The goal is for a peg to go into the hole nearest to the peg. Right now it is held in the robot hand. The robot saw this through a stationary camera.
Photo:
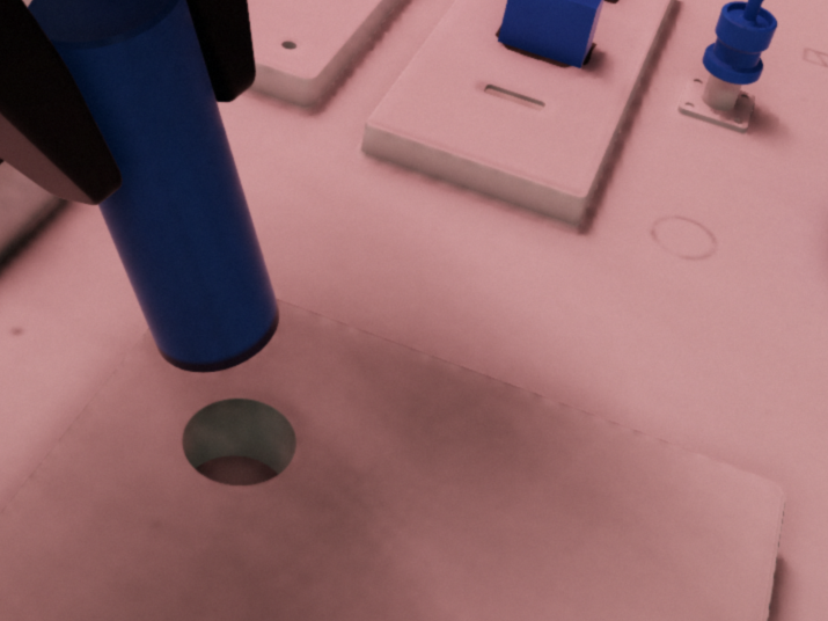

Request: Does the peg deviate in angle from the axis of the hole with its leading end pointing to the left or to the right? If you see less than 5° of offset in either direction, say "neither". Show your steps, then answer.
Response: Leading end at (218, 326)
30 mm back along its center line: (155, 146)
If it were straight, that would be at (232, 136)
The difference has a component of 76.4 px to the left
At about 9.14 px/mm, that's 76.4 / 9.14 = 8.4 mm
Its top leans asin(8.4 / 30) = 16° that way, so its leading end points to the right
Final answer: Right
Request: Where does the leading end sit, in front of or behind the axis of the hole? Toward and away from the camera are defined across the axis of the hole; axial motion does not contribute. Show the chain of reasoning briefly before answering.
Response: Leading end at (218, 326), hole at (240, 440)
Gap along the axis ≈ 33.0 mm
Pushed straight in, it lands at (205, 489)
Its miss has a component of 51.1 px toward the viewer
Scale that way ≈ 5.34 px/mm
Offset = 51.1 / 5.34 = 9.6 mm
Final answer: In front
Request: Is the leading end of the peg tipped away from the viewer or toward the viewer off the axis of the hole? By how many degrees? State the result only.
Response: Away, 3°
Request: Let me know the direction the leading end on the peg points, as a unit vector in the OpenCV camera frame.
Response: [0.10, 0.72, 0.69]
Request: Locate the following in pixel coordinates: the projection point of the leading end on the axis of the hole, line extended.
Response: (256, 278)
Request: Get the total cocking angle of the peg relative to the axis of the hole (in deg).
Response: 16°
